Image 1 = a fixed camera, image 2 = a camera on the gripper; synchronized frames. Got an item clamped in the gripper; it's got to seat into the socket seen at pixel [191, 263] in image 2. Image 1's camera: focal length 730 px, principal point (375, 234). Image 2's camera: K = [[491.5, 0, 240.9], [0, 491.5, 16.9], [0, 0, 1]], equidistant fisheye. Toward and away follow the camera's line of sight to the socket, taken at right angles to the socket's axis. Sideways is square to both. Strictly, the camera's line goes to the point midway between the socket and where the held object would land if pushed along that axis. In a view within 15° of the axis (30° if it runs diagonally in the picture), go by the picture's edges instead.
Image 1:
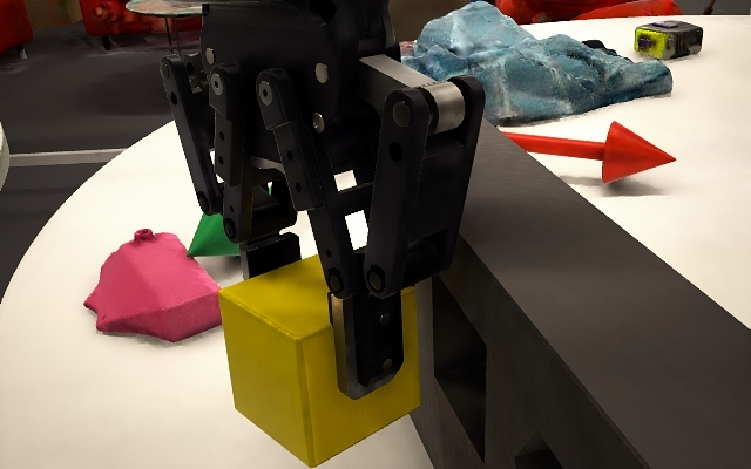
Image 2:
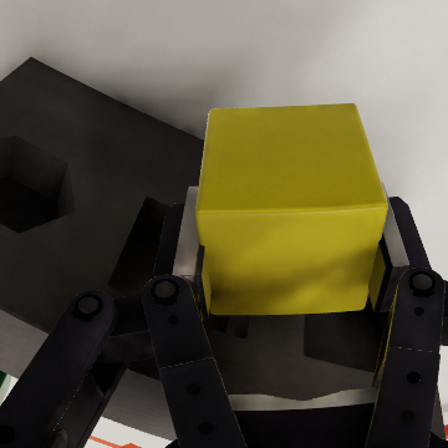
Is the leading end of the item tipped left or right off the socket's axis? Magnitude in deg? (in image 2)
right, 22°
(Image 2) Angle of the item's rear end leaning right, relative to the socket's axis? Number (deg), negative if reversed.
-22
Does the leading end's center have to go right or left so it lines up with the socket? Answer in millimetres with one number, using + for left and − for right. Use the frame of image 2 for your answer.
27.0
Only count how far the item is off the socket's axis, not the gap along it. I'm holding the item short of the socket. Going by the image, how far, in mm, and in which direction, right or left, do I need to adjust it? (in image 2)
27.0 mm, left
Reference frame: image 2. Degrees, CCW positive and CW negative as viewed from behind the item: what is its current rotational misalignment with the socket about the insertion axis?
6°
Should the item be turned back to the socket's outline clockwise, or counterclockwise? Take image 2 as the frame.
clockwise
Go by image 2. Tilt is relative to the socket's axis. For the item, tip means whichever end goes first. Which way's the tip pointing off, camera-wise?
Away from the camera.
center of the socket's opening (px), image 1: (456, 362)
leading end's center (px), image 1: (375, 325)
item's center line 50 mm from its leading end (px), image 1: (262, 378)
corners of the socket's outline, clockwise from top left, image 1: (431, 264), (487, 345), (484, 467), (433, 374)
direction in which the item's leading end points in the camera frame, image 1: [0.76, -0.28, 0.59]
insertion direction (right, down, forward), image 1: [0.96, -0.18, 0.21]
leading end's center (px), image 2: (284, 259)
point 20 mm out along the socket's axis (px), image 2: (211, 230)
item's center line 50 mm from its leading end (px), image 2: (287, 150)
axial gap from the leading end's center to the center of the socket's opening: 21.8 mm
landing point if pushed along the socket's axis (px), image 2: (258, 292)
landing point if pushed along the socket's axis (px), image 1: (430, 314)
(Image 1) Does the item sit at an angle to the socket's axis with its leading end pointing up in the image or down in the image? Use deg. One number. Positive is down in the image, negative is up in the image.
-12
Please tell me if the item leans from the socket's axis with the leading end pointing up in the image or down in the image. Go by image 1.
up
